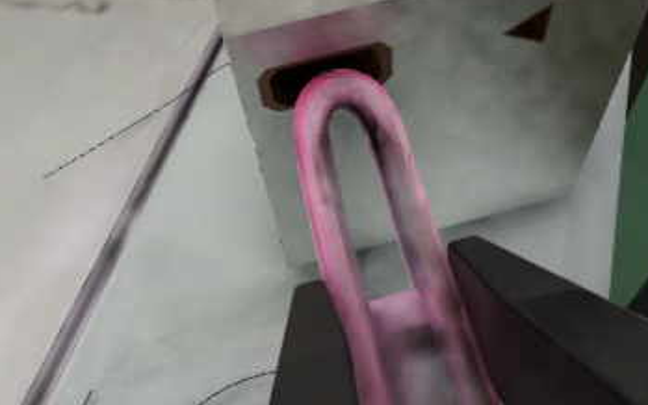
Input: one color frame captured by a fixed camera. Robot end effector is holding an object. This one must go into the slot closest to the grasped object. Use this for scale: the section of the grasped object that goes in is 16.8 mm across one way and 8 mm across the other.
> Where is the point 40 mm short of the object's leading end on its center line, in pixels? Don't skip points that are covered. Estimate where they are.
[405, 338]
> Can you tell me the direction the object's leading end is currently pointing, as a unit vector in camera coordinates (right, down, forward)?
[-0.25, -0.94, 0.25]
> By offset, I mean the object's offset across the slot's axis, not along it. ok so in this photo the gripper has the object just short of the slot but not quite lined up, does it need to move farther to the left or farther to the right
farther to the left
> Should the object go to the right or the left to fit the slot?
It should go to the left.
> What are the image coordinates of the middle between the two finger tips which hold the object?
[379, 292]
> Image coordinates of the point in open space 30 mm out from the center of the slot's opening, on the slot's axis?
[383, 245]
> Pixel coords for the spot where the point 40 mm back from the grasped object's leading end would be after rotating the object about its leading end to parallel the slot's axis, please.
[413, 318]
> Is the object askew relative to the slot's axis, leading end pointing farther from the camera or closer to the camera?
Closer
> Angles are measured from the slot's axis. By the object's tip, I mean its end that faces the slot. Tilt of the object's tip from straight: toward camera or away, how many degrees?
Toward, 19°
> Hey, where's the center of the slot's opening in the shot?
[326, 78]
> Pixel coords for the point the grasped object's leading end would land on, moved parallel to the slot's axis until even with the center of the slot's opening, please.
[328, 70]
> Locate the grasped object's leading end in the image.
[330, 76]
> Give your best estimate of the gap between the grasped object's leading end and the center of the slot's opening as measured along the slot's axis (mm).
1 mm
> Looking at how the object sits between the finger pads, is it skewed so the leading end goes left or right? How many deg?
Right, 1°
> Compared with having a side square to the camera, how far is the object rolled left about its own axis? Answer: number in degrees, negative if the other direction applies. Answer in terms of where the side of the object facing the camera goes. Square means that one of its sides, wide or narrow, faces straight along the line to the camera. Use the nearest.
-8
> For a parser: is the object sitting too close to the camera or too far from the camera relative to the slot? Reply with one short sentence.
It is too close to the camera.
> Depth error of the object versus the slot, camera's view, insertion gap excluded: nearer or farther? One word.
nearer
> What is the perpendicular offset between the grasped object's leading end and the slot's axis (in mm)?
2 mm
